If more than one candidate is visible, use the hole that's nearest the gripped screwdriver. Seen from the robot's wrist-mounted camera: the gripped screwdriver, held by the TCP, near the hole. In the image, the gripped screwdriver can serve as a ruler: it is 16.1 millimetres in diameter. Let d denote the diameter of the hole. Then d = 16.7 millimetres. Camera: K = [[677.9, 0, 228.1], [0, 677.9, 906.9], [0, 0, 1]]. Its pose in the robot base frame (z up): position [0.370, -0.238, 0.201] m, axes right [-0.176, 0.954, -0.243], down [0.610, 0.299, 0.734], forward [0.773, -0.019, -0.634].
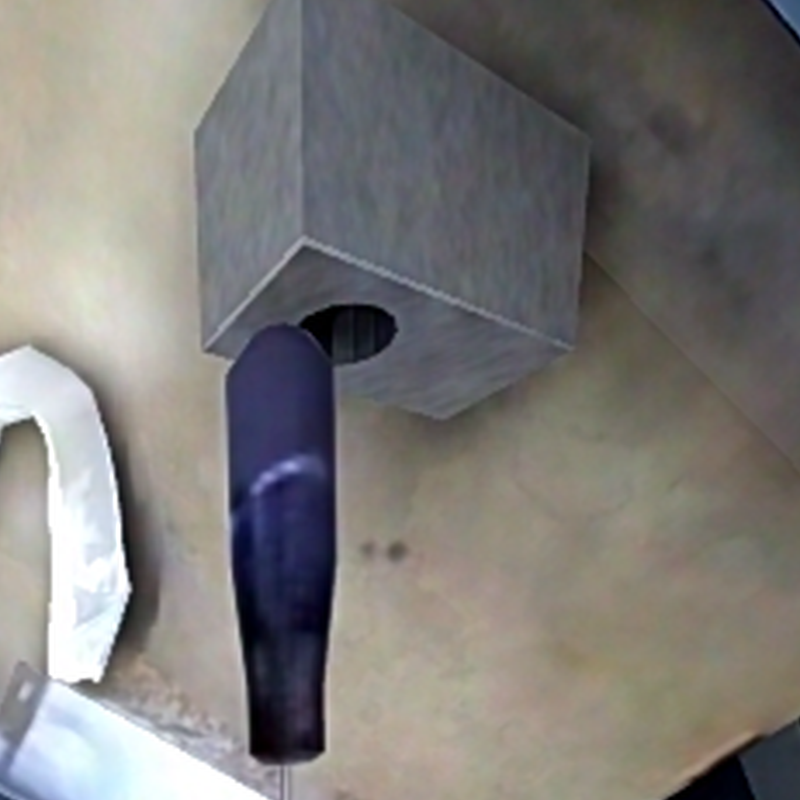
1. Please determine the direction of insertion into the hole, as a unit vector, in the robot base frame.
[-0.77, -0.31, -0.56]
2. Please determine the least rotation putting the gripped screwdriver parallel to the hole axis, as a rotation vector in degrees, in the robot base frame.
[-1, 4, -1]
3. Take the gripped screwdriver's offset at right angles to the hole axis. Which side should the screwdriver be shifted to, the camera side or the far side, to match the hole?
The far side, 12.7 mm.
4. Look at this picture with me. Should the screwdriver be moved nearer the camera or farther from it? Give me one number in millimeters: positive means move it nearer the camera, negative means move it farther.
-12.7 mm
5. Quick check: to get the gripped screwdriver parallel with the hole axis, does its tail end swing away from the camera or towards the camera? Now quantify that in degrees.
away, 4°
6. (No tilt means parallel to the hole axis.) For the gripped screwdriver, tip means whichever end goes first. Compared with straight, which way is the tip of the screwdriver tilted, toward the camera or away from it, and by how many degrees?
Away from the camera, 4°
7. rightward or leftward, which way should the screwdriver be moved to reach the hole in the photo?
rightward
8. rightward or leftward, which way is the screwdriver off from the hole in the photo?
leftward
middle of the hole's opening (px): (342, 337)
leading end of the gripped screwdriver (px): (279, 346)
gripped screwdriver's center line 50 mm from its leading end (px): (284, 714)
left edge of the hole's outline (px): (288, 342)
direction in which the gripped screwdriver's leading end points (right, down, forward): [-0.03, -0.99, -0.16]
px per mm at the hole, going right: 6.6
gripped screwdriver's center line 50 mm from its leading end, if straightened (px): (283, 716)
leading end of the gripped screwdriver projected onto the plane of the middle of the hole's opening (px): (279, 291)
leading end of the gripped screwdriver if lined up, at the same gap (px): (342, 386)
